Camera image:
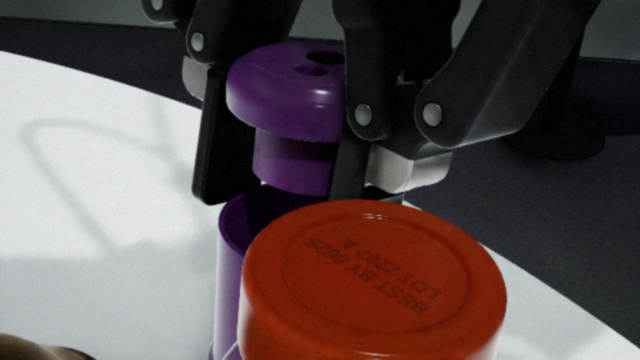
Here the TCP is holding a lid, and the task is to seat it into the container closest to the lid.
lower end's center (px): [307, 171]
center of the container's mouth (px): [297, 223]
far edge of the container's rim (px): [300, 184]
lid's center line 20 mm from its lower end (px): [316, 100]
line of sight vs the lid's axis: 66°
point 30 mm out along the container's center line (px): [305, 127]
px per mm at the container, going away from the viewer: 2.1
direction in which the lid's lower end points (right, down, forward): [-0.11, 0.91, 0.41]
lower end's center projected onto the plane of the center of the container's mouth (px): [302, 221]
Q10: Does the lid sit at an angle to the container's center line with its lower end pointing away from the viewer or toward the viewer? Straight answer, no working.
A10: toward
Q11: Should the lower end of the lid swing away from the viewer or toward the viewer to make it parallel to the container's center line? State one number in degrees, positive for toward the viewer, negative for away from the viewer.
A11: -8
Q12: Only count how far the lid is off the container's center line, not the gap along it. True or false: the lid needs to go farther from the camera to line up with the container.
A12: False
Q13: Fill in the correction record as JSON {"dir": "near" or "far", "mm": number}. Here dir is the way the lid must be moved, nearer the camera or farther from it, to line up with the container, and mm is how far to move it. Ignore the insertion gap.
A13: {"dir": "near", "mm": 1.1}
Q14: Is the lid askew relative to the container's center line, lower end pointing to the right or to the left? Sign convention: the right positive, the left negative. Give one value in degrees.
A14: -1
